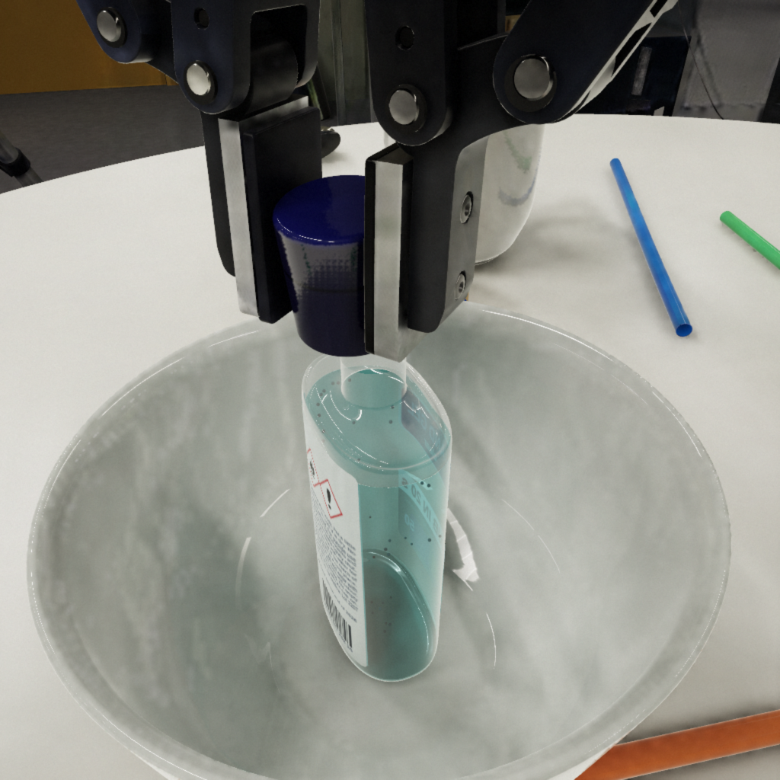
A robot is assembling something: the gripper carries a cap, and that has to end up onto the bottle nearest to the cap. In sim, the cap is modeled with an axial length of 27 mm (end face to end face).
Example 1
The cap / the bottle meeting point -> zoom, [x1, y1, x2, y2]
[120, 100, 570, 550]
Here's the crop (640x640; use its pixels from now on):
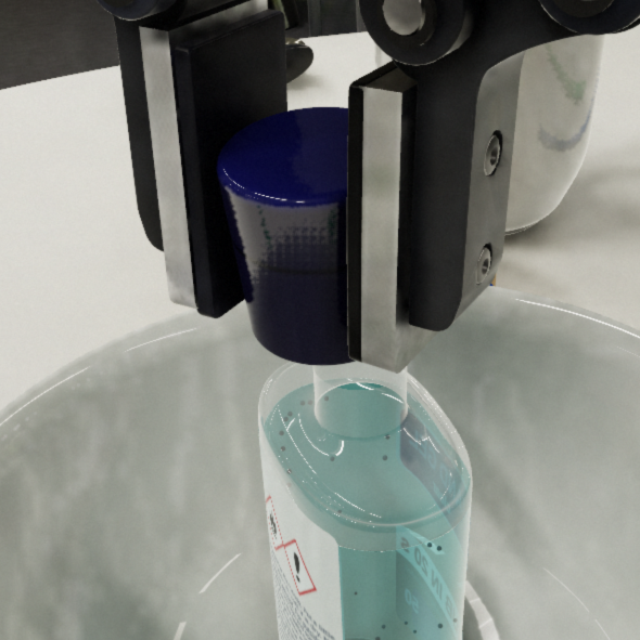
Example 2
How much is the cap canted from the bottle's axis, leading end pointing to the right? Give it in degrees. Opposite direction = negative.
4
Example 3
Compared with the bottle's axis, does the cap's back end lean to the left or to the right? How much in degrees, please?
Left, 4°
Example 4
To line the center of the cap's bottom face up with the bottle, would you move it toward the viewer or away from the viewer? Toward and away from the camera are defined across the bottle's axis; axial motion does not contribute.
Away
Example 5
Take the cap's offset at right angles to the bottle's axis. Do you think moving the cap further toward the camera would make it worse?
Yes
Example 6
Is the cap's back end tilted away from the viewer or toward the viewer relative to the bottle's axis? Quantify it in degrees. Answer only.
Toward, 6°
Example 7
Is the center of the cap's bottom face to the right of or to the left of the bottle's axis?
Left
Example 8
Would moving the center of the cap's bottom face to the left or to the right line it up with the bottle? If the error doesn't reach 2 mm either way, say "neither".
Right
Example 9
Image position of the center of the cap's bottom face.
(332, 313)
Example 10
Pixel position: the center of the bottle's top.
(359, 409)
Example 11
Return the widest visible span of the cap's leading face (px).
164 px
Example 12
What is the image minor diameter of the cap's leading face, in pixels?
100 px
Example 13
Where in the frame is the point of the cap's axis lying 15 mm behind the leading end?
(320, 225)
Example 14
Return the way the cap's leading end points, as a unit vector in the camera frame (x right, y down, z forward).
[0.07, 0.72, 0.69]
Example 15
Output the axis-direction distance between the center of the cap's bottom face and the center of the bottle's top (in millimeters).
22.5 mm
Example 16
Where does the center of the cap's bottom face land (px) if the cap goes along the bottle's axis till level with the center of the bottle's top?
(337, 434)
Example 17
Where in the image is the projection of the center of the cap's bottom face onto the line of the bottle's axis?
(356, 290)
